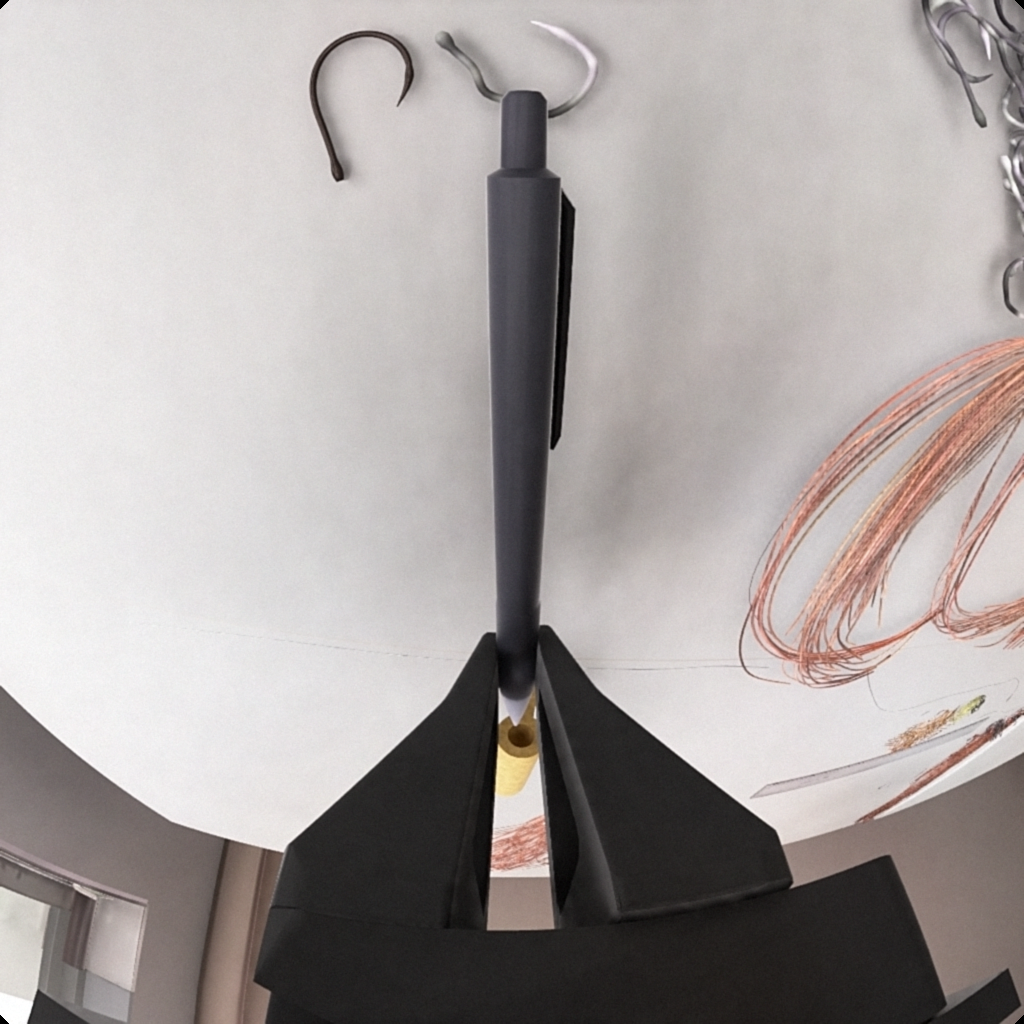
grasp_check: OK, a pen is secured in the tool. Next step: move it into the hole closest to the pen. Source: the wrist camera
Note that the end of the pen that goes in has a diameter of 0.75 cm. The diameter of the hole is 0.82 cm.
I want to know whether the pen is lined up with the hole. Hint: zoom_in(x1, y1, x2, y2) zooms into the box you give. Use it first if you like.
zoom_in(470, 660, 590, 780)
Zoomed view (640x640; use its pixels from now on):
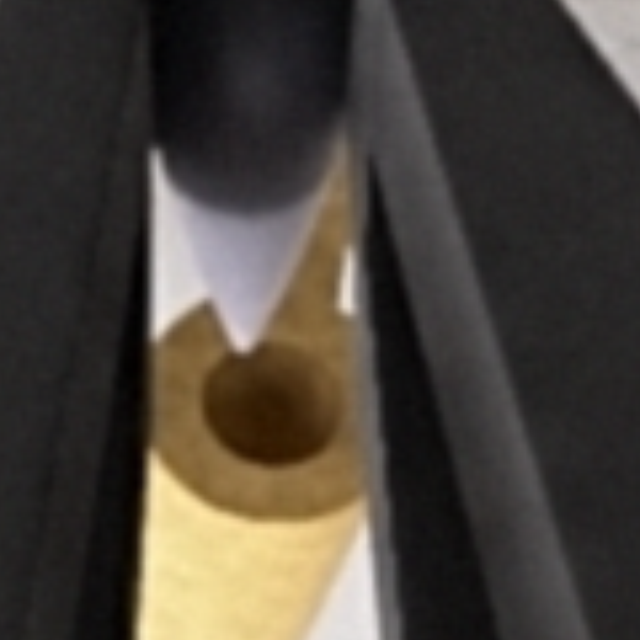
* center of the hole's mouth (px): [272, 403]
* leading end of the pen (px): [244, 346]
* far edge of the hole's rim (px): [293, 342]
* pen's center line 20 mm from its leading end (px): [250, 182]
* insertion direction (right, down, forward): [-0.13, 0.75, 0.65]
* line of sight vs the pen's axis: 24 deg
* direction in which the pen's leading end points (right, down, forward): [-0.01, 0.75, 0.67]
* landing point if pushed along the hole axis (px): [223, 408]
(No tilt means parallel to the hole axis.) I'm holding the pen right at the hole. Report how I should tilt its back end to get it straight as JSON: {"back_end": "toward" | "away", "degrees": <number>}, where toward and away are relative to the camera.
{"back_end": "away", "degrees": 3}
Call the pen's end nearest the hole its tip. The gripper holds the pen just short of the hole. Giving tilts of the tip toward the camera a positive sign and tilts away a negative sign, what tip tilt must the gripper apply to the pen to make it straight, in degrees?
+3°
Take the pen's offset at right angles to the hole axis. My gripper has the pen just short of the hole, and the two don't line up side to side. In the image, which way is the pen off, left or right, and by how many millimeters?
Left, 2.6 mm
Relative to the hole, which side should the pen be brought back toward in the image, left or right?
Right
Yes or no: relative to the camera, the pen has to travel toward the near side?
No
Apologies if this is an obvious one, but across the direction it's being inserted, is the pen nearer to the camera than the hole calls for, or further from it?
nearer
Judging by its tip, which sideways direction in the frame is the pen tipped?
Right
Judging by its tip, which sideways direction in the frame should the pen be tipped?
Left
